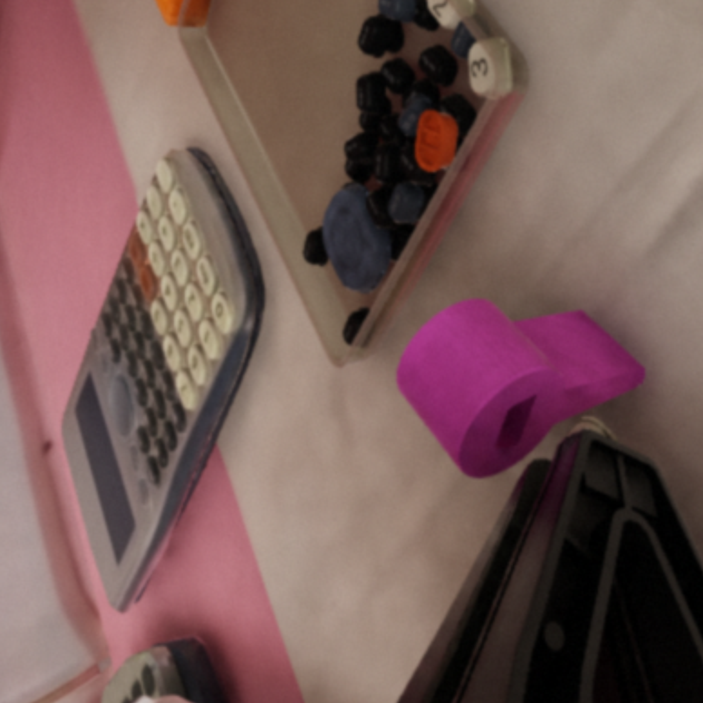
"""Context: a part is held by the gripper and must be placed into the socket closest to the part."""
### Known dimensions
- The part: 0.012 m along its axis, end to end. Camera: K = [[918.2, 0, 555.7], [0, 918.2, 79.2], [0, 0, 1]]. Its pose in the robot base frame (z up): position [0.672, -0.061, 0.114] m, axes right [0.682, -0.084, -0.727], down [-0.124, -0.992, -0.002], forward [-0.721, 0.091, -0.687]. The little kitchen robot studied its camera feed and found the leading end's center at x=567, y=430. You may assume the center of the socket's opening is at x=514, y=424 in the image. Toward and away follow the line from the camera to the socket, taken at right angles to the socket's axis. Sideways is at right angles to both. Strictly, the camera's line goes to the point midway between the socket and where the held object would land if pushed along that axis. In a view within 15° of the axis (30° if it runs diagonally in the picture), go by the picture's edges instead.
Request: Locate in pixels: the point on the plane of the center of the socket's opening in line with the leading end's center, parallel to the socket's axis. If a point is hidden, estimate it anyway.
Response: x=546, y=408

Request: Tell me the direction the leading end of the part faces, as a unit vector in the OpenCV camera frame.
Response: [-0.68, -0.64, 0.36]

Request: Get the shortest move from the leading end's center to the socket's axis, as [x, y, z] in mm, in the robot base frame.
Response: [-0.6, -0.9, 5.8]

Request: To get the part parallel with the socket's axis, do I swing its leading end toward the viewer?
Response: No

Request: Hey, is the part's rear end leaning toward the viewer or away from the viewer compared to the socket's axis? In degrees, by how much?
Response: Away, 20.8°

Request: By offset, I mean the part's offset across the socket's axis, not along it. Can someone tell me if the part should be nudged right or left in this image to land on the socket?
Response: It should be nudged left.

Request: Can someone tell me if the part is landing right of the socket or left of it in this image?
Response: It's landing right of it.

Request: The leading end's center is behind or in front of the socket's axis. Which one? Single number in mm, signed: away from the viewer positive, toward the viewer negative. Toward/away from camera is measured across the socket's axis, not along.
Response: 3

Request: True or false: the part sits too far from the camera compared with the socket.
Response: True

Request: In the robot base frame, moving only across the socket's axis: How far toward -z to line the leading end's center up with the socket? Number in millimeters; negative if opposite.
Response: -6
